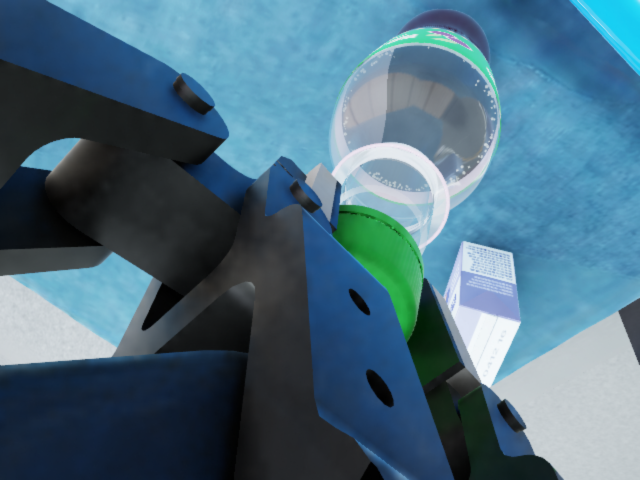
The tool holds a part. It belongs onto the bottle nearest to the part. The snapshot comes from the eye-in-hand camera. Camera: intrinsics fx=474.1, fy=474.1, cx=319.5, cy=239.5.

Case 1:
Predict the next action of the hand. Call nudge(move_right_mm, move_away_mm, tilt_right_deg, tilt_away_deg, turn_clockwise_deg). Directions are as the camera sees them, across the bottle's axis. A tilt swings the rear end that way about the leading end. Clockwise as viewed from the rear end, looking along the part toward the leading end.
nudge(1.6, -2.8, -1, 2, 0)
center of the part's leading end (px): [353, 267]
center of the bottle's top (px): [374, 232]
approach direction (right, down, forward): [0.27, -0.49, 0.82]
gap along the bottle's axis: 12.3 mm
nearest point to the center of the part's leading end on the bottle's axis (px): [364, 260]
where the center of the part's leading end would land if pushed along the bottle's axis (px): [364, 239]
